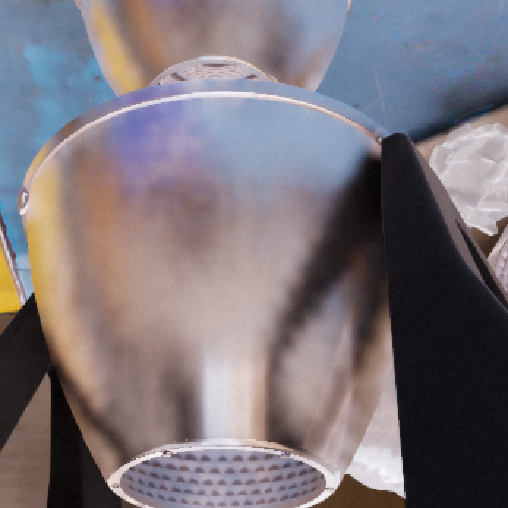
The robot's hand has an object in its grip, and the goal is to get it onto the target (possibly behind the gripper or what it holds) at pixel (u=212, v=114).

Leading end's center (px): [221, 223]
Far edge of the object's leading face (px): [219, 320]
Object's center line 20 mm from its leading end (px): [222, 323]
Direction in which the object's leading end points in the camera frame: [0.01, -0.73, 0.68]
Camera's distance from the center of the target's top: 15.2 cm
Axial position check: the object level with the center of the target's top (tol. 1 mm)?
No
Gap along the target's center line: 31.2 mm
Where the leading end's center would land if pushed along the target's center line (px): [221, 104]
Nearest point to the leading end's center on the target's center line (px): [210, 232]
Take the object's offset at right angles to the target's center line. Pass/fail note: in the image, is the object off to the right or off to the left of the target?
Off to the right
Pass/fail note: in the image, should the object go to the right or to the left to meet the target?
To the left
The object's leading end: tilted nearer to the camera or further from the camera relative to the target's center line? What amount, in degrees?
0.3 degrees nearer
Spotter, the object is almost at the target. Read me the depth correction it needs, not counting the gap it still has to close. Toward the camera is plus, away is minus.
-2.9 mm
